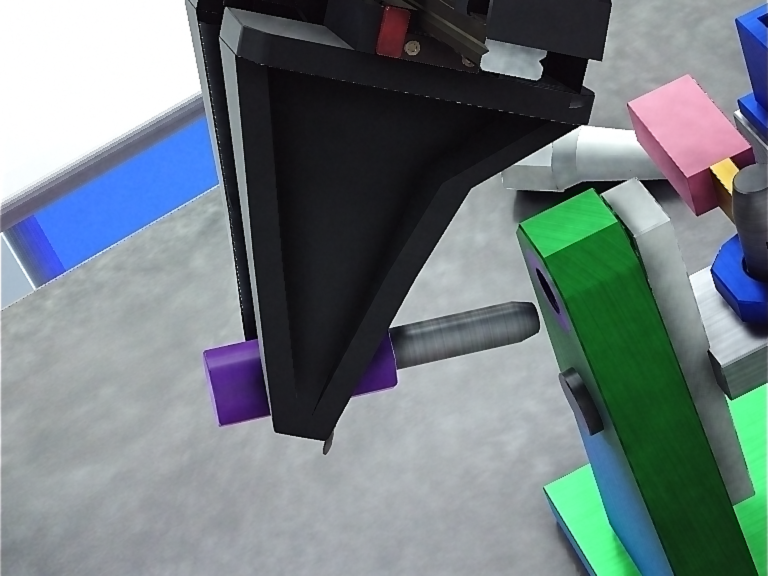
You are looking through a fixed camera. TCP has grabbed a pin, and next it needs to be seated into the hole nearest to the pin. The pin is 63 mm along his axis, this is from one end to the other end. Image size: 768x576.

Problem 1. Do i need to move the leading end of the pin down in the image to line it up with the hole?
No
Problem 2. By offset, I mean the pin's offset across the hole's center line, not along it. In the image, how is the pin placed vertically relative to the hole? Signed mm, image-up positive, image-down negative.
-3 mm
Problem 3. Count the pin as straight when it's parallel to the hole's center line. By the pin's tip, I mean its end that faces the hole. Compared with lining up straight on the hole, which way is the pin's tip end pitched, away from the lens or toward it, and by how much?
Away from the lens, 5.7°
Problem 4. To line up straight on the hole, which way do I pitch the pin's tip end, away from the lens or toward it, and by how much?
Toward the lens, 5.7°
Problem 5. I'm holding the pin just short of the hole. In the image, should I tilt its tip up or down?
Up
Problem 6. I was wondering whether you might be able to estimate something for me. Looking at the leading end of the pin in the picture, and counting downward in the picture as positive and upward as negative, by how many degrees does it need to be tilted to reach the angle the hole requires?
-14.7°
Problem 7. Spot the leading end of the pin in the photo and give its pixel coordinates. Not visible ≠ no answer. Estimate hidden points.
[535, 317]
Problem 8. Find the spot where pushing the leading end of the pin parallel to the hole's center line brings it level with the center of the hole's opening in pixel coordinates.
[555, 306]
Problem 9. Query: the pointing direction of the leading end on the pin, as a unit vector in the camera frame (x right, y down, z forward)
[0.97, -0.21, 0.14]
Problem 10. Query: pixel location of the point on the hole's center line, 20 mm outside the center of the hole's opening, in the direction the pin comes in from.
[455, 339]
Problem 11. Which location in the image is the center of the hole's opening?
[548, 290]
